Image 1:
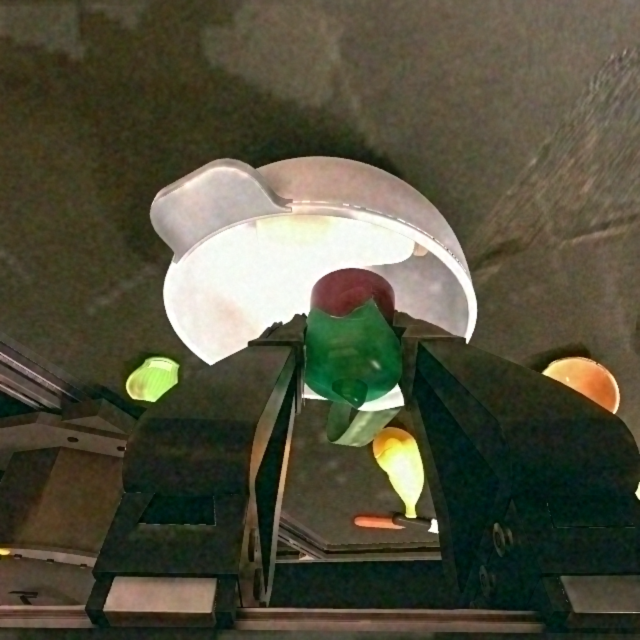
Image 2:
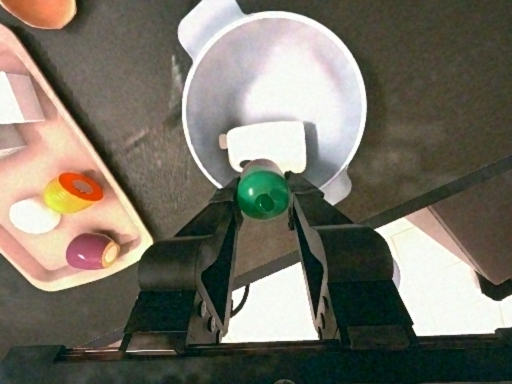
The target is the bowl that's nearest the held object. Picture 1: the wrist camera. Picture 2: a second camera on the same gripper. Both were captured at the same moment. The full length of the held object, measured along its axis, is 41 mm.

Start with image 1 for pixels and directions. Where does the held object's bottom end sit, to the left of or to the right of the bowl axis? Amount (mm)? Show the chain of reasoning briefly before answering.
Leading end at (352, 297), bowl at (318, 327)
Gap along the axis ≈ 12.4 mm
Pushed straight in, it lands at (352, 269)
Its miss has a component of 31.4 px to the right
Scale that way ≈ 2.72 px/mm
Offset = 31.4 / 2.72 = 11.5 mm
Answer: right, 11.5 mm
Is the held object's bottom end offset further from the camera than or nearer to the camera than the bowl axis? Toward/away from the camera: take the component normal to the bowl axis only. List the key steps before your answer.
Leading end at (352, 297), bowl at (318, 327)
Gap along the axis ≈ 12.4 mm
Pushed straight in, it lands at (352, 269)
Its miss has a component of 58.8 px nearer to the camera
Scale that way ≈ 1.72 px/mm
Offset = 58.8 / 1.72 = 34.2 mm
Answer: nearer
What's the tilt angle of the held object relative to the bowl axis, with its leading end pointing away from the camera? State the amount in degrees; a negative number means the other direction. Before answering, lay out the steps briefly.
Leading end at (352, 297)
30 mm back along its center line: (351, 373)
If it were straight, that would be at (350, 378)
The difference has a component of 5.0 px nearer to the camera
At about 1.81 px/mm, that's 5.0 / 1.81 = 2.8 mm
Its back end leans asin(2.8 / 30) = 5° that way, so its leading end points further from the camera
Answer: 5
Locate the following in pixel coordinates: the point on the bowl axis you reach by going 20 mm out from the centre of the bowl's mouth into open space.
(315, 370)
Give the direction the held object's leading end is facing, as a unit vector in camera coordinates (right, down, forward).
[0.06, -0.74, 0.67]
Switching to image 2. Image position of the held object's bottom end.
(261, 177)
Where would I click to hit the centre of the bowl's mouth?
(274, 121)
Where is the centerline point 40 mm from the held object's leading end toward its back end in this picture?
(264, 207)
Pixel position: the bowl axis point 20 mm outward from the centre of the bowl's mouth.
(277, 123)
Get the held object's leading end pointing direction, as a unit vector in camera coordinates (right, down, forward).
[-0.01, -0.43, 0.90]
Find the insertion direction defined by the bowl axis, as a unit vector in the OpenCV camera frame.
[-0.01, -0.34, 0.94]
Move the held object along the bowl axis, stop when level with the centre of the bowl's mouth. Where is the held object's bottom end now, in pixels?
(261, 172)
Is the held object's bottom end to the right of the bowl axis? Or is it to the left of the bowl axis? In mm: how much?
left, 8.5 mm
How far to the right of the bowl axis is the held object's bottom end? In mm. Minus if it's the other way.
-8.5
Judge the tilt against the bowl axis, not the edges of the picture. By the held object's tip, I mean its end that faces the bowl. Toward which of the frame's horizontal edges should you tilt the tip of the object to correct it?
Toward the bottom edge
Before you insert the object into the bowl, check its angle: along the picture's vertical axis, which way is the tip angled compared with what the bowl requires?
Up
